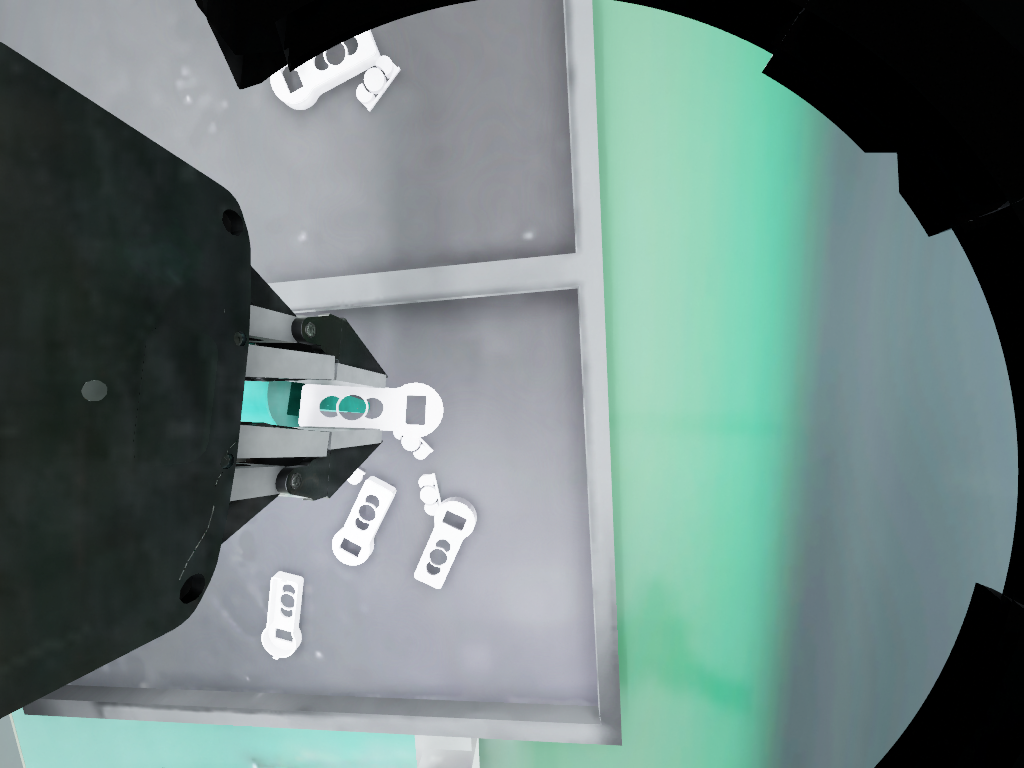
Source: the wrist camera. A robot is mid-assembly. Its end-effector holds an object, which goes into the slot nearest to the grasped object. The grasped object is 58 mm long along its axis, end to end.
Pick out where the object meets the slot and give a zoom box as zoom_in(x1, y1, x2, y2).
zoom_in(240, 270, 500, 530)
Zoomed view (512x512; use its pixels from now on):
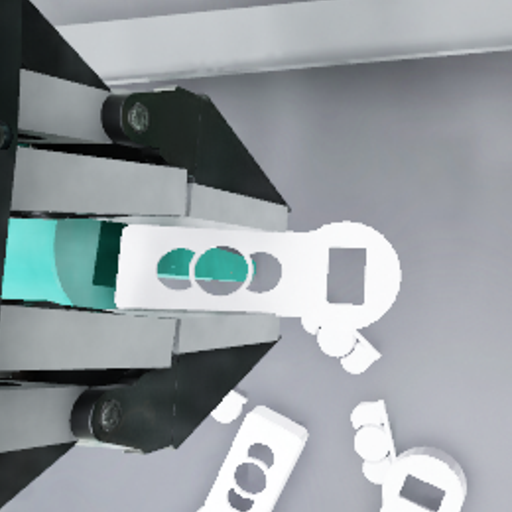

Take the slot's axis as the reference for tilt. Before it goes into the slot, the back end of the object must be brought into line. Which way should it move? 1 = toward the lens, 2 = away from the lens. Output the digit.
1
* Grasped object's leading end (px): (122, 268)
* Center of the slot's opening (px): (112, 242)
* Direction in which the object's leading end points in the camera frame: [-0.96, -0.06, -0.26]
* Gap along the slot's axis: 3.2 mm
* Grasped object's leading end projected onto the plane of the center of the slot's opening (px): (109, 267)
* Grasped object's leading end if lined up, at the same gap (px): (126, 242)
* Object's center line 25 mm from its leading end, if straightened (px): (233, 273)
